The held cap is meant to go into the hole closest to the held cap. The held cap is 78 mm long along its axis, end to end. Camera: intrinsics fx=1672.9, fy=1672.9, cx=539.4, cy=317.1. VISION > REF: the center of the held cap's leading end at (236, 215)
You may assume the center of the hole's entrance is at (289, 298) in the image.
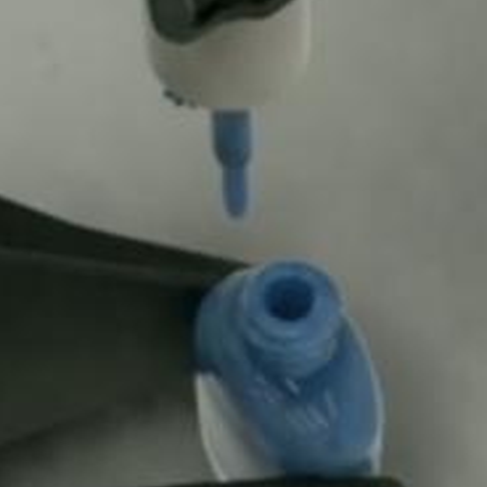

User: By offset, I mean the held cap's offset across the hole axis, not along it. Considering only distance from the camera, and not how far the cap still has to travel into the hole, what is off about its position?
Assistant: It is too far from the camera

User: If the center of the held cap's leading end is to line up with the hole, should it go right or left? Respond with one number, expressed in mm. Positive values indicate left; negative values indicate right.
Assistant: -6.2

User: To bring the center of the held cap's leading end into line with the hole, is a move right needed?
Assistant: yes

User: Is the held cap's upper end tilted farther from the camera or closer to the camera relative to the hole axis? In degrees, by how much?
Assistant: 1 degree closer

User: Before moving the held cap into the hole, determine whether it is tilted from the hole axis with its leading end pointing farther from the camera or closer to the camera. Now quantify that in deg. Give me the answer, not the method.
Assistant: 1 degree farther

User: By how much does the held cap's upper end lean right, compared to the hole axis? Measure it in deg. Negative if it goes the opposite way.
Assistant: 0

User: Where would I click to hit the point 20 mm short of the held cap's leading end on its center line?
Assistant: (231, 122)

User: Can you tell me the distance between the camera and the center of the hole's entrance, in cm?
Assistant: 20.9 cm

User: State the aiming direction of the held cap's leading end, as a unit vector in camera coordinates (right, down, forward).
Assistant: [-0.13, 0.46, 0.88]

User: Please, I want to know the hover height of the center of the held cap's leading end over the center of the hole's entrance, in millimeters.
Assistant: 6.9

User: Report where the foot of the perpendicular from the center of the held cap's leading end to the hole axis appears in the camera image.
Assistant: (289, 270)

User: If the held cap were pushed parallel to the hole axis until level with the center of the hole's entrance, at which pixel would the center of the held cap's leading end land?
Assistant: (238, 244)
